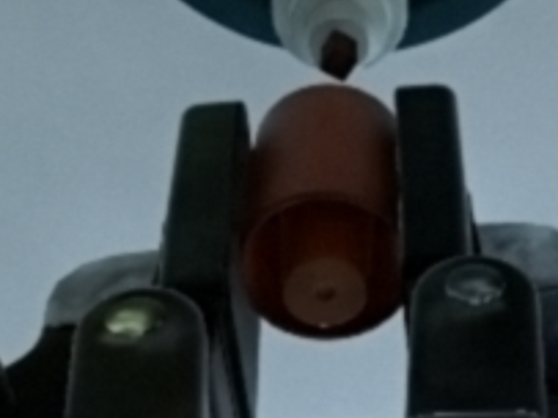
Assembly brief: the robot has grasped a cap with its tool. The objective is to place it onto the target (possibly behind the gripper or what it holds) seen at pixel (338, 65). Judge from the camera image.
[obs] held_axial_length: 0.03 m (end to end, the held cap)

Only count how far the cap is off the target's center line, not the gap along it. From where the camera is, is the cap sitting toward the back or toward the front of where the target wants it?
back

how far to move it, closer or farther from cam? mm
closer, 7.8 mm

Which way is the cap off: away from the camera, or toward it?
away

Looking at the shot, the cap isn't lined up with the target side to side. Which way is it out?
Left

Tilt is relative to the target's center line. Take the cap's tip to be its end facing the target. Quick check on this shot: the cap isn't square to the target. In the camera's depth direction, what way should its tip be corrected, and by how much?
Away from the camera, 3.3°

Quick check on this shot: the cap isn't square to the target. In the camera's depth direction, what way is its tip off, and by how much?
Toward the camera, 3.3°

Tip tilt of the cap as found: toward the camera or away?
As found, the tip is tilted 3.3° toward the camera.
